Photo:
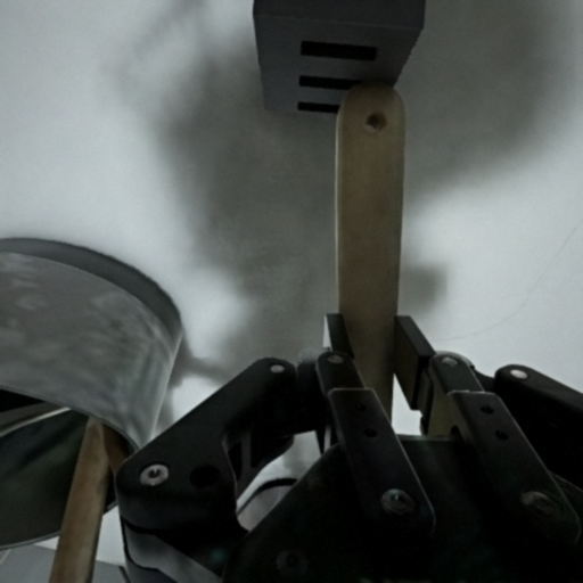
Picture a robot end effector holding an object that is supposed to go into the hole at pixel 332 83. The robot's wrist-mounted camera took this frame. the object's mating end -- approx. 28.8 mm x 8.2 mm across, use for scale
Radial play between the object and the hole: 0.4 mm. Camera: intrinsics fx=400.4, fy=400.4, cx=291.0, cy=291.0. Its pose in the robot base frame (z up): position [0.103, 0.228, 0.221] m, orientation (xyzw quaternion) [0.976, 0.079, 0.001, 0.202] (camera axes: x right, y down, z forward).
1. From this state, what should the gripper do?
Swing the object's rear end 3° left, pivoting on its leading end. Move the object 17.1 mm left and 1.0 mm farther from the camera. Then slide it straight in.

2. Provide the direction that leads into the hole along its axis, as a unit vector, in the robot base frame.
[-0.07, 0.91, -0.41]

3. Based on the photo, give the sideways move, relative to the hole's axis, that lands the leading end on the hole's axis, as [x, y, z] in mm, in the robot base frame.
[-16.7, -2.5, -2.7]

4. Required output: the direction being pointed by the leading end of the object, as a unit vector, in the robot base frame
[-0.12, 0.89, -0.44]

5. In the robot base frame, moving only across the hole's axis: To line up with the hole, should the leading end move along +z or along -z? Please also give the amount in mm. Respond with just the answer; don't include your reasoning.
2.7 mm -z
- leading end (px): [371, 85]
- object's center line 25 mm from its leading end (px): [370, 142]
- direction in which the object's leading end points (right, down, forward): [0.03, -1.00, 0.05]
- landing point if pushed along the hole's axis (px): [371, 83]
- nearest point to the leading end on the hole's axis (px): [331, 86]
